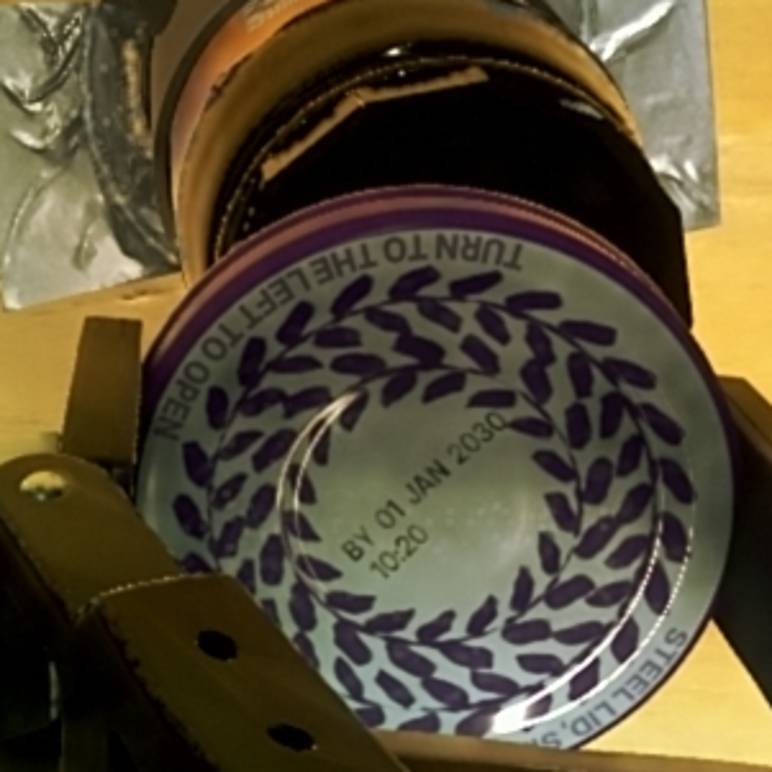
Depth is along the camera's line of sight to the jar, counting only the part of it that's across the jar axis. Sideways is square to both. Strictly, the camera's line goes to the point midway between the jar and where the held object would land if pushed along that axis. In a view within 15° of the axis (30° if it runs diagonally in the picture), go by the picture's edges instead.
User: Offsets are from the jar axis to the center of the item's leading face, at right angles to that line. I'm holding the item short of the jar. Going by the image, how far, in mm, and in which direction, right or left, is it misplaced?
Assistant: 12.2 mm, left
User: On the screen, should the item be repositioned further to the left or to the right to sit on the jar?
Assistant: It should be repositioned further to the right.
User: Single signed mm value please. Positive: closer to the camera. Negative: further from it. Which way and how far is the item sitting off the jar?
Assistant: -4.4
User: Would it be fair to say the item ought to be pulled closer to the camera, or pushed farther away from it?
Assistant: pulled
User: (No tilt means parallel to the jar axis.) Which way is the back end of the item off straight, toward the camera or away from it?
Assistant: Toward the camera, by 3°.
